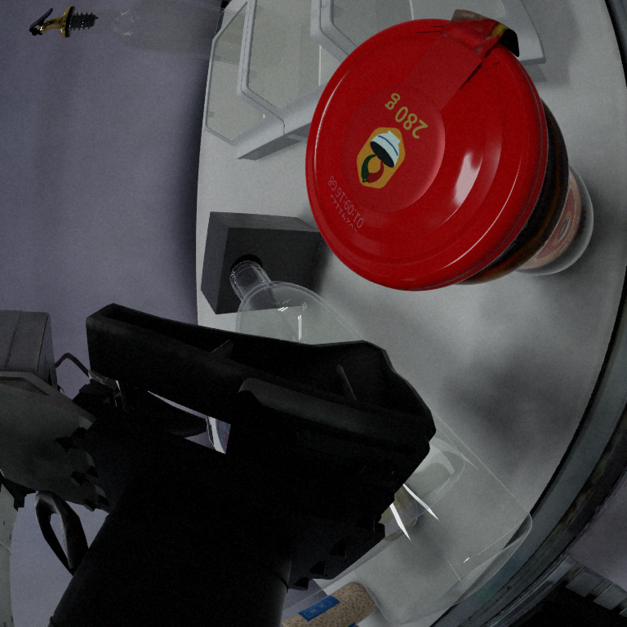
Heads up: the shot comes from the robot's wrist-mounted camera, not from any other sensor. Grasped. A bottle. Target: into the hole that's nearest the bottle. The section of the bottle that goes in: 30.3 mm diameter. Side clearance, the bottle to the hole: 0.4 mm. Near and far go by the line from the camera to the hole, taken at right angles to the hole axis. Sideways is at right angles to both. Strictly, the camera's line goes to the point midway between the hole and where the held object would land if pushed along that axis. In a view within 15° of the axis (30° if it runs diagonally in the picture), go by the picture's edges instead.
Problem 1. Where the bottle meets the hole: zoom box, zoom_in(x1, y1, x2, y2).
zoom_in(190, 210, 350, 370)
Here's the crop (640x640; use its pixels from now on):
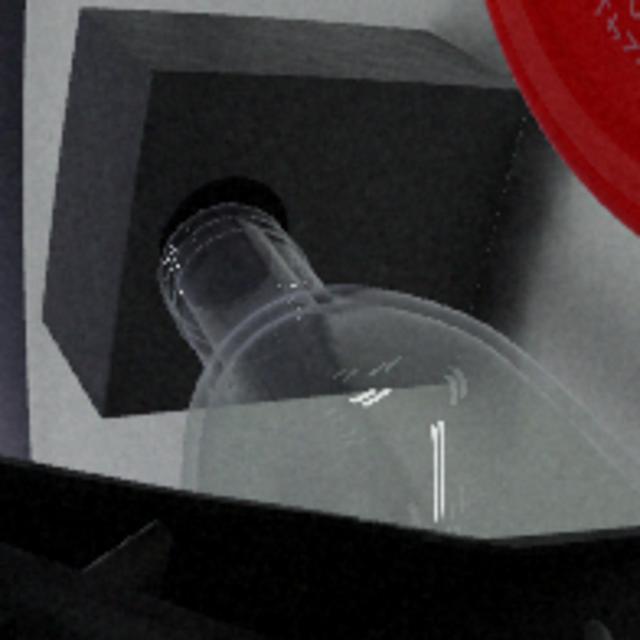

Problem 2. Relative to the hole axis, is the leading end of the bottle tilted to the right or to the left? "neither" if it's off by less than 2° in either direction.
right

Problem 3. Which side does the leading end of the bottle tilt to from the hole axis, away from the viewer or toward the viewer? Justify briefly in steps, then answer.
If it were straight, the bottle would be seen about 36° from end-on
It's seen about 30° from end-on
Its tail end leans 36 - 30 = 6° toward the viewer, so its leading end points away from the viewer
Final answer: away

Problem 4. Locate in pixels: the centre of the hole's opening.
(225, 241)

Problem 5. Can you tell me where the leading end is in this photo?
(222, 263)

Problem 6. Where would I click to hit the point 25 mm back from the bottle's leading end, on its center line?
(257, 315)

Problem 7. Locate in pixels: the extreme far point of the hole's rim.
(262, 282)

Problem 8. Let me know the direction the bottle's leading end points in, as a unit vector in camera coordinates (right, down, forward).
[-0.45, -0.51, 0.73]

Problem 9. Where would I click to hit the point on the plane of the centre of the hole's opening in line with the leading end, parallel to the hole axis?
(212, 252)

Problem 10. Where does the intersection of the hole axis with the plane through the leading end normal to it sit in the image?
(235, 252)
